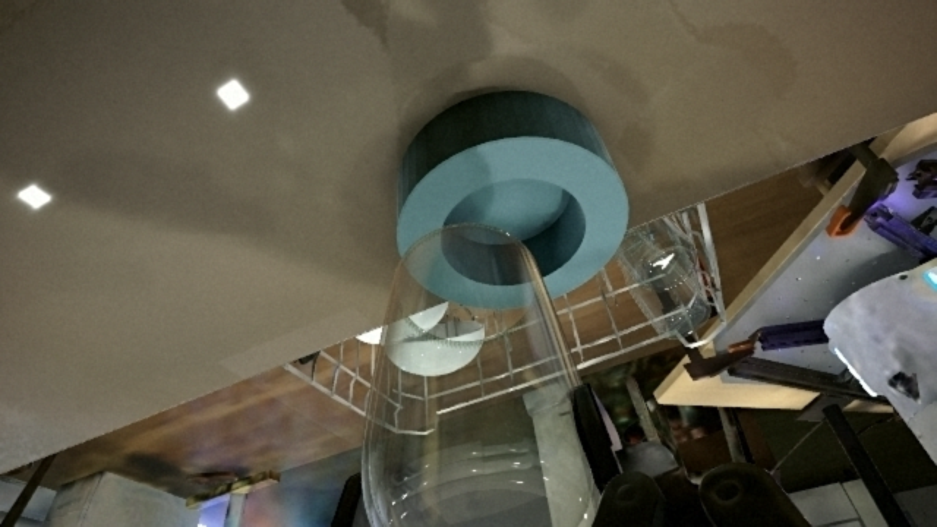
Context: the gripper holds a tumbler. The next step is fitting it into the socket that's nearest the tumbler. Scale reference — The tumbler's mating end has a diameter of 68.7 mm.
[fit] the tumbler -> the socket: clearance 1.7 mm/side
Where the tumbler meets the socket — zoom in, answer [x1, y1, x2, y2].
[260, 27, 760, 527]
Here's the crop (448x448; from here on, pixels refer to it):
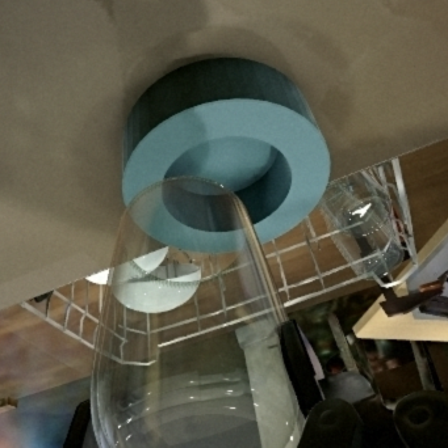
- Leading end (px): [185, 233]
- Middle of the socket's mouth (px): [226, 189]
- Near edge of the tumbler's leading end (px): [174, 176]
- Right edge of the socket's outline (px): [291, 178]
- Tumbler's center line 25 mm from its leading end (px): [187, 264]
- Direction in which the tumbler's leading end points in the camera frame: [-0.05, -0.53, 0.85]
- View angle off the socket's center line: 45°
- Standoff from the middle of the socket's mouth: 32 mm
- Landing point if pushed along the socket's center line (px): [180, 190]
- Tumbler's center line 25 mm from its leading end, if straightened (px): [189, 274]
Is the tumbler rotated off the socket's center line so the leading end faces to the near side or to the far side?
Far side
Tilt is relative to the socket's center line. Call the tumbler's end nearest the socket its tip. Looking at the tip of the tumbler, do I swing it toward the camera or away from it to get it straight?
Toward
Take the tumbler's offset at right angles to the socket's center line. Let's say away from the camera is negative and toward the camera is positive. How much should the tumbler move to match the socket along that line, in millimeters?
-5 mm
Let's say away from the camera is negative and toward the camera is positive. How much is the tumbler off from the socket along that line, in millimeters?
+5 mm
